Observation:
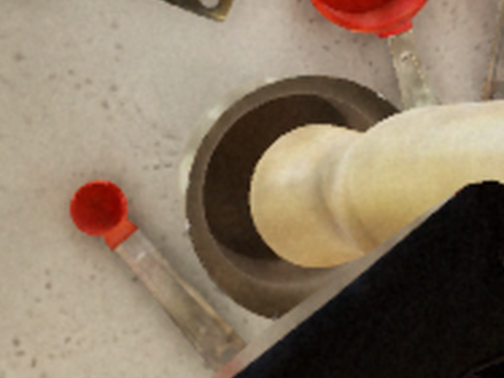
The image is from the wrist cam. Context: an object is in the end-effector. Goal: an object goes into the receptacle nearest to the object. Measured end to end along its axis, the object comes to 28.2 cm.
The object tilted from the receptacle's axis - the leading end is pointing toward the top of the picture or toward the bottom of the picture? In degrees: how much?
Down, 4 degrees

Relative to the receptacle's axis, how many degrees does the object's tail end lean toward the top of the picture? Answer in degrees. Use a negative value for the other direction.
4

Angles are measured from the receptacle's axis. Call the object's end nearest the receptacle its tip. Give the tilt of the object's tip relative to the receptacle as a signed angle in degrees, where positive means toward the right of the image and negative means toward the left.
-9°

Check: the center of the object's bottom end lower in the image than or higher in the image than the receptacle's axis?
Higher

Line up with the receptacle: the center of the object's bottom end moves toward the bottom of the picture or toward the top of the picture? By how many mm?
Down, 3.1 mm

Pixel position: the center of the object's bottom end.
[318, 195]

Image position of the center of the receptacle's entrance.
[313, 199]

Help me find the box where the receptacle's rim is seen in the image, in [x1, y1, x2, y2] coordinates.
[189, 78, 430, 321]

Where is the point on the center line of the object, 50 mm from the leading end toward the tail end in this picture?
[368, 193]

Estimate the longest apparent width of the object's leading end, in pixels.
141 px

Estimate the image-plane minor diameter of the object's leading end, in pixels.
134 px

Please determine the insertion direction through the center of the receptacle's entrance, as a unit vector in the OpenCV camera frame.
[-0.27, 0.07, 0.96]

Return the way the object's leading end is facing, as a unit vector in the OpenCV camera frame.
[-0.41, 0.14, 0.90]

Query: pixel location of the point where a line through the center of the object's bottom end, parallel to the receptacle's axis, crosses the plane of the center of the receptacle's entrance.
[309, 189]

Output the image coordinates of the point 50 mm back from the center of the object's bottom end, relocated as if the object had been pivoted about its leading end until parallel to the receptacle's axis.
[340, 209]

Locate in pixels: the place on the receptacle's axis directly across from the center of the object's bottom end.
[322, 205]
